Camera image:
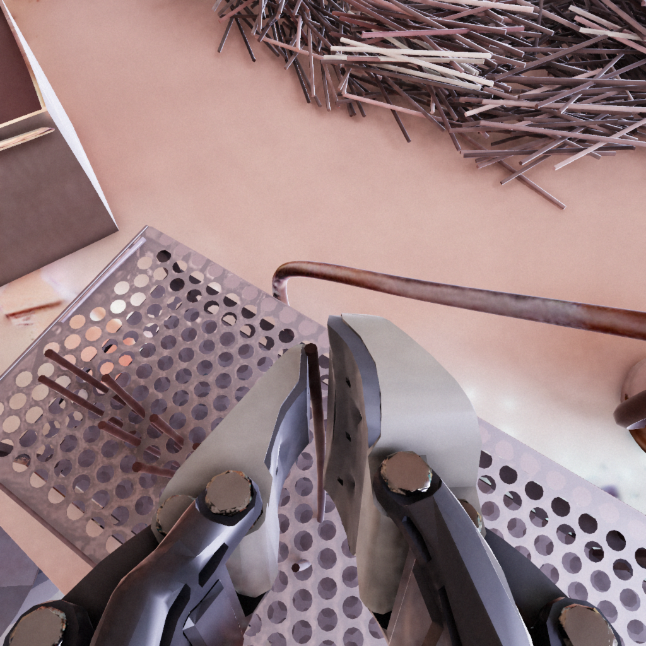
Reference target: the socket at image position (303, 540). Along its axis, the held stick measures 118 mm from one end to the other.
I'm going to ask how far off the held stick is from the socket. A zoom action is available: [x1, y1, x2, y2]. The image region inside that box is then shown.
[260, 440, 370, 550]
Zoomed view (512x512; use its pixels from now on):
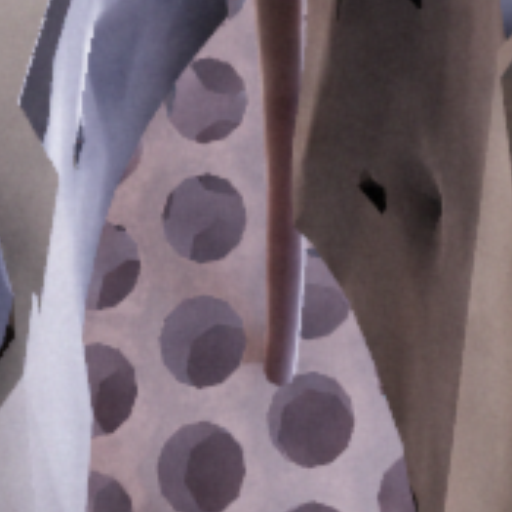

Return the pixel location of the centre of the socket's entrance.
(201, 469)

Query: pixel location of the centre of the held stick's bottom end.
(280, 370)

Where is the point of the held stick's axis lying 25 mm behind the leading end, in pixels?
(274, 266)

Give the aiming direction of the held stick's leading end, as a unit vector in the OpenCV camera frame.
[0.01, 0.65, 0.76]

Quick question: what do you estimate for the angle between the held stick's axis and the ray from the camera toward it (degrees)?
18.4

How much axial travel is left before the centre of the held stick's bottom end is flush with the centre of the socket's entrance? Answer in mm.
Hard to tell from nearly end-on: about 0 to 12 mm. A look from the side would help.

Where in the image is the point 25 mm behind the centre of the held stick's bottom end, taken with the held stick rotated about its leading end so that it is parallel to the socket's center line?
(271, 354)

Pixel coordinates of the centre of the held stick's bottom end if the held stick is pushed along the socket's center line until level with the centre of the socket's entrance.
(281, 372)

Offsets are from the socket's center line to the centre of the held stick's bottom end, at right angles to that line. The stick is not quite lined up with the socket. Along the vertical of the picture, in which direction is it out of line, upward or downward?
Upward

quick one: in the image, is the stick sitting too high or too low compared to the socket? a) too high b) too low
a

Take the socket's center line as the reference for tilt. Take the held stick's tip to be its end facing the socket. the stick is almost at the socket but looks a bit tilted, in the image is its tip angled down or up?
its tip is angled down.

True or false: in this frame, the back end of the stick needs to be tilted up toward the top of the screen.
False
